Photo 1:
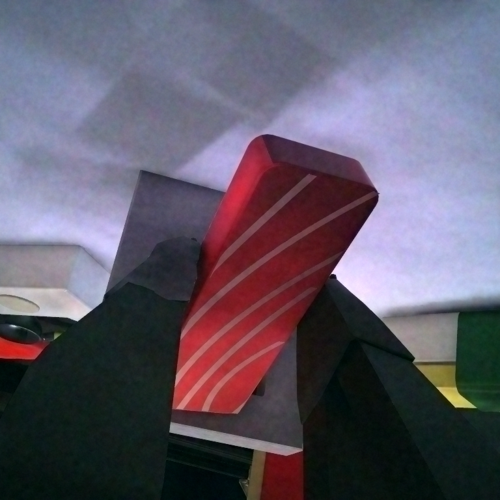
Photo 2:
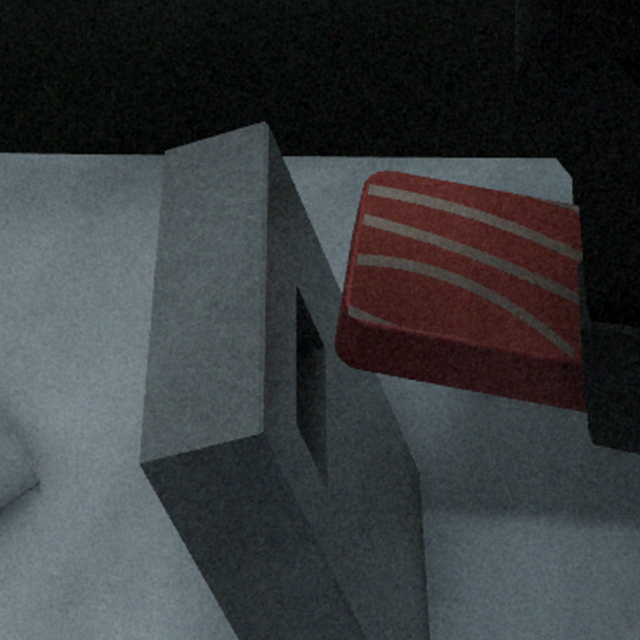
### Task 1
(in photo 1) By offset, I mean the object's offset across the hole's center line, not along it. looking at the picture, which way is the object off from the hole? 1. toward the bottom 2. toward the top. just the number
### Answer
1

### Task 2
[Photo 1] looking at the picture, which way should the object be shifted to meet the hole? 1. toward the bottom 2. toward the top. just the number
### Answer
2

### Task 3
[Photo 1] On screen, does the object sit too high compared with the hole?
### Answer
No

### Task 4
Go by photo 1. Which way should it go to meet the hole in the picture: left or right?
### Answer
Right

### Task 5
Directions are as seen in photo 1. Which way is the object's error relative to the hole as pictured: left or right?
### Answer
Left

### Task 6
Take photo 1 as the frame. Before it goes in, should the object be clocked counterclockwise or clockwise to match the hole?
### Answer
clockwise

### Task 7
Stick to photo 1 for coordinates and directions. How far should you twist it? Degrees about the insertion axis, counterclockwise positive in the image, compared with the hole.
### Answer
-12

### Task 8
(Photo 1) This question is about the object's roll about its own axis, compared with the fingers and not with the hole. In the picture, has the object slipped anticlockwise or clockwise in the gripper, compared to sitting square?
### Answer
anticlockwise

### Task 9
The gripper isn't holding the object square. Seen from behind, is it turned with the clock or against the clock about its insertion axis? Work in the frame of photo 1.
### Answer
It's turned against the clock.

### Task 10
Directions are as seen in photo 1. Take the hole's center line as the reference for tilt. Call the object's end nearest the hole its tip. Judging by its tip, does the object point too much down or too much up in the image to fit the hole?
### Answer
down

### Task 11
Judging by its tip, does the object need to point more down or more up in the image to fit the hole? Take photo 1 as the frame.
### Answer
up

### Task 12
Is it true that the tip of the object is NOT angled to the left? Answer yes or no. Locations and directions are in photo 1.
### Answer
no

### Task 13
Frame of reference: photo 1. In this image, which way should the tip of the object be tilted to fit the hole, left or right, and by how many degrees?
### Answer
Right, 11 degrees
